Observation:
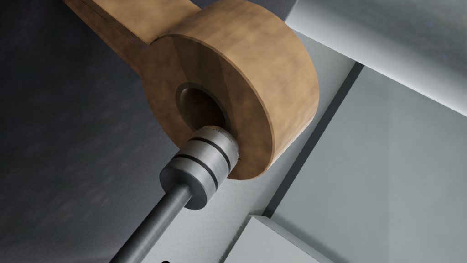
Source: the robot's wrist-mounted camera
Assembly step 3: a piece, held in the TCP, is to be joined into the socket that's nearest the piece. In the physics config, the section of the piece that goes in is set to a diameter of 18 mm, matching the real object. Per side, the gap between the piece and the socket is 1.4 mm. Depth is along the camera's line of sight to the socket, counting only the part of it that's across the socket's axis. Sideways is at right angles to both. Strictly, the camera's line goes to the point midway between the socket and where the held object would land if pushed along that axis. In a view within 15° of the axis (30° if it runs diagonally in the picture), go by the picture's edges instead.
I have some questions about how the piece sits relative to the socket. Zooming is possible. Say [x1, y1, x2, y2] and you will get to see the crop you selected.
[50, 13, 300, 263]
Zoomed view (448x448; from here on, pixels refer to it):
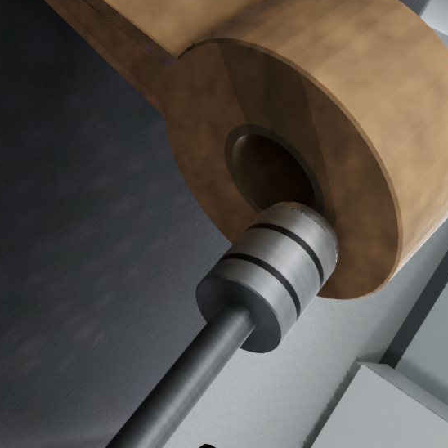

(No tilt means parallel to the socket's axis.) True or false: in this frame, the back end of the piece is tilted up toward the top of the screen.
False

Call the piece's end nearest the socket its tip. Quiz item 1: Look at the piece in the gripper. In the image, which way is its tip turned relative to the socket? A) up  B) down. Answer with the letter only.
A

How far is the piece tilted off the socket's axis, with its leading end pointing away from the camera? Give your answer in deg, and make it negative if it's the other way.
8
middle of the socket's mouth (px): (272, 180)
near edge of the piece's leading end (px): (325, 215)
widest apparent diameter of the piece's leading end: 87 px
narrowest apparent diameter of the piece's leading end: 56 px
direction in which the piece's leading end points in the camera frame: [0.45, -0.58, 0.68]
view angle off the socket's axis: 56°
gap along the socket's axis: 3 mm
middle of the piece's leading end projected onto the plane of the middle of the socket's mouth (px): (310, 226)
